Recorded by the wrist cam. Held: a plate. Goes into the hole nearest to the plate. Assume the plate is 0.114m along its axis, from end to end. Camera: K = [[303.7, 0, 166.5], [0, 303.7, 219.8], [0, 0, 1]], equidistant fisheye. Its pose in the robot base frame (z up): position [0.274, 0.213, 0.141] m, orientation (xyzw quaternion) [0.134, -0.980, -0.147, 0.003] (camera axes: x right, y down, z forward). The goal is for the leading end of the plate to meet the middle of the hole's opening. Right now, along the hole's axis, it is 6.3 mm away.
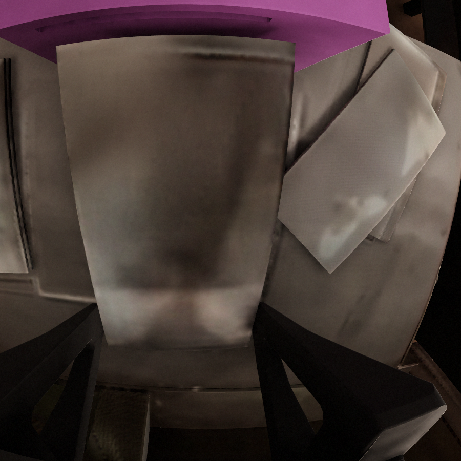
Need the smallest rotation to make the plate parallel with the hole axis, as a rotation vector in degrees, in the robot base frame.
[13, 4, 0]
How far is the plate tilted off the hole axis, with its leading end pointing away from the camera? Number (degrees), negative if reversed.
-13.3
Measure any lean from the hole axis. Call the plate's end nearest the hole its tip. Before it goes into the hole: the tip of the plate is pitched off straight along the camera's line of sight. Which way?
Toward the lens
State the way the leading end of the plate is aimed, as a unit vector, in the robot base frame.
[0.27, -0.93, 0.23]
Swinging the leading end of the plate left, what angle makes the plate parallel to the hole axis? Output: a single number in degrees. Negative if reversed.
-0.6
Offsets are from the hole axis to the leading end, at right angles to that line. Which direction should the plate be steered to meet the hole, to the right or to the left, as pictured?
It should be steered to the left.
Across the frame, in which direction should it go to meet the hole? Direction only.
left
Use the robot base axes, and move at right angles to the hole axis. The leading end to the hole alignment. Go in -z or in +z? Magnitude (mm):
-z, 1.1 mm
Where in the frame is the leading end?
[175, 35]
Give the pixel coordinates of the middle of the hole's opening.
[149, 15]
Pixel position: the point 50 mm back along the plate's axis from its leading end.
[177, 215]
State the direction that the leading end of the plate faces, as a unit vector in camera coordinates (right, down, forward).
[-0.02, -0.86, -0.50]
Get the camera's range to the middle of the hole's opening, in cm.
8.1 cm
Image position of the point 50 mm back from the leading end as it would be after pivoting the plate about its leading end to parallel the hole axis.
[177, 233]
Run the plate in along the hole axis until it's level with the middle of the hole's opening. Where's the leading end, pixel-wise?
[174, 12]
